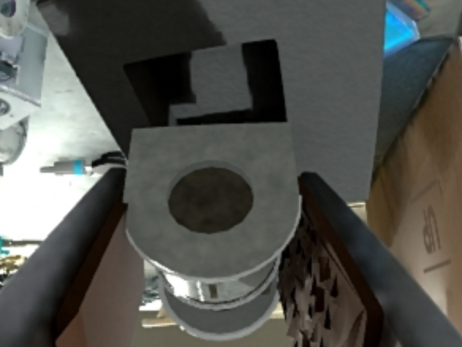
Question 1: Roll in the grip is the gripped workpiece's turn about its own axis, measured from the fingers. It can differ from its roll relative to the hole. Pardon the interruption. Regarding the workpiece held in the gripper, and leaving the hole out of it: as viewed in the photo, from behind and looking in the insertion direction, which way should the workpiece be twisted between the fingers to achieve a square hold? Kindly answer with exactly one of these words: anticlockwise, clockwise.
clockwise

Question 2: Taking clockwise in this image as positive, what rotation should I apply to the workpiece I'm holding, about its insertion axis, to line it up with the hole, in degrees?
-9°

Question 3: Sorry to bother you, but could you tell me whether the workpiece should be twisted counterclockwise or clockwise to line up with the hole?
Counterclockwise
